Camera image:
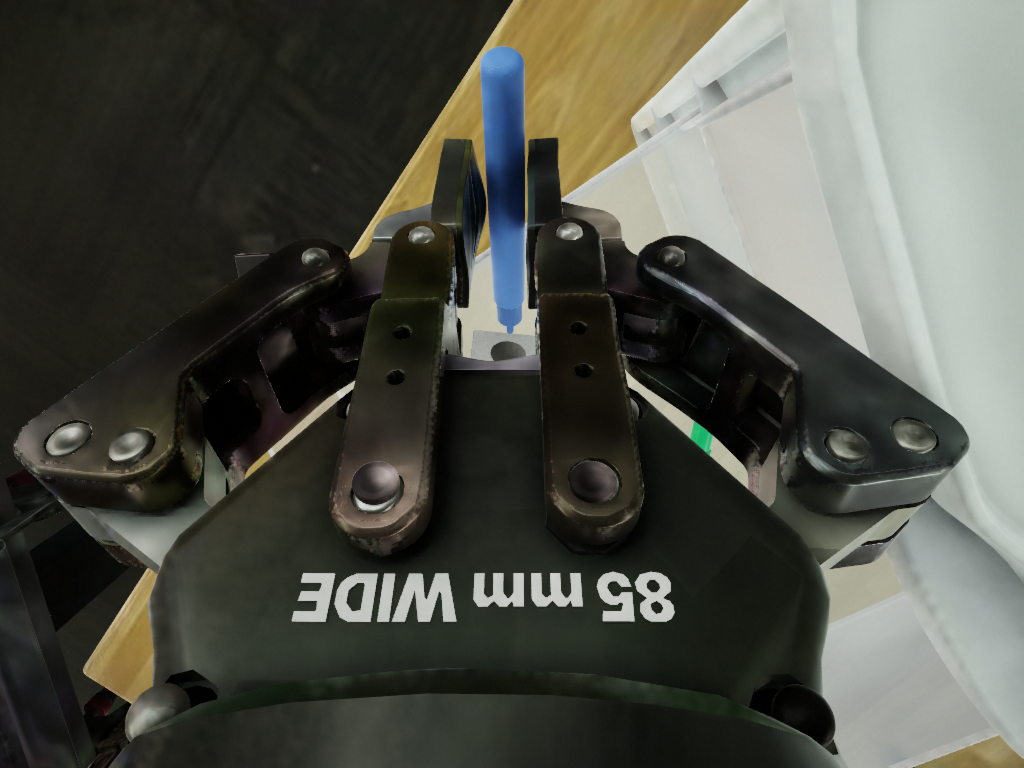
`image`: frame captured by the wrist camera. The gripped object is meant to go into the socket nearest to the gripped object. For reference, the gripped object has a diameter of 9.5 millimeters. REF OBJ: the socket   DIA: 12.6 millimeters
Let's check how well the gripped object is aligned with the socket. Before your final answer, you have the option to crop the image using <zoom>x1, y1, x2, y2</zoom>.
<zoom>420, 260, 600, 440</zoom>
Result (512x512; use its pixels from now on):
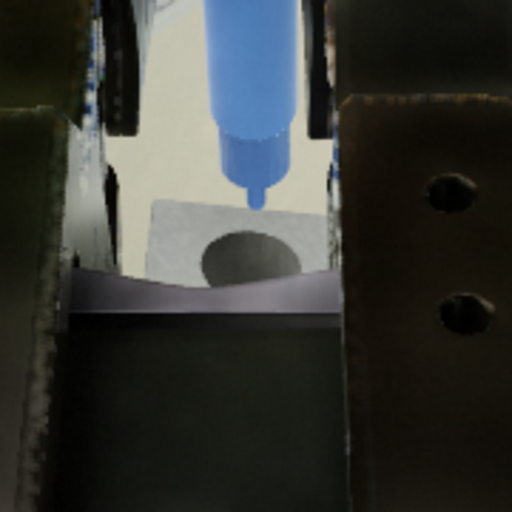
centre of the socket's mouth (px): (251, 266)
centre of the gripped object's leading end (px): (256, 205)
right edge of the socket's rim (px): (301, 273)
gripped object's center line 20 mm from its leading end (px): (253, 104)
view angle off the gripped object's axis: 33 degrees
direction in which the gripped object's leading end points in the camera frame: [0.01, 0.47, 0.88]
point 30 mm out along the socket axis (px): (275, 75)
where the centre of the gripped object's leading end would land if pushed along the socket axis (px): (246, 282)
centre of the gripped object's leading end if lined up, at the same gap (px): (261, 189)
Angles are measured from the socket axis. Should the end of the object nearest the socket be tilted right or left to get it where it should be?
left
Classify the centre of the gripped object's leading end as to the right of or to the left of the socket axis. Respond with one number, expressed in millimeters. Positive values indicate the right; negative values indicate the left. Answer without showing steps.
-0.3
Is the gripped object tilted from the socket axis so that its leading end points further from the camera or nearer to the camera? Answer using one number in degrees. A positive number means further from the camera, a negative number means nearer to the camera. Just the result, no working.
15
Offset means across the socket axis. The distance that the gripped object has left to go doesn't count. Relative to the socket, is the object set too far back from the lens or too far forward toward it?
Too far forward toward the lens, 2.9 mm.
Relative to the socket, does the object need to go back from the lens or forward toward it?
Back from the lens, 2.9 mm.
